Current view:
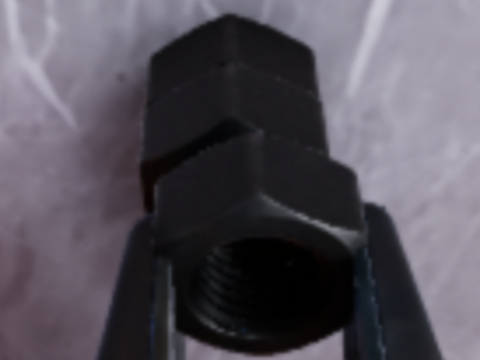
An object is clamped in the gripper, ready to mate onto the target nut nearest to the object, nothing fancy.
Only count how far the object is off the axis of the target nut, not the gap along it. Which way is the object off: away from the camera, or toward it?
toward
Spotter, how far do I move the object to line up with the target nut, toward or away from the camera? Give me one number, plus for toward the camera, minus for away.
-2 mm
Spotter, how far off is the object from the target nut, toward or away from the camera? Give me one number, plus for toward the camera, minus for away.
+2 mm
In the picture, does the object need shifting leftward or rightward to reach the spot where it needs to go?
It needs shifting leftward.
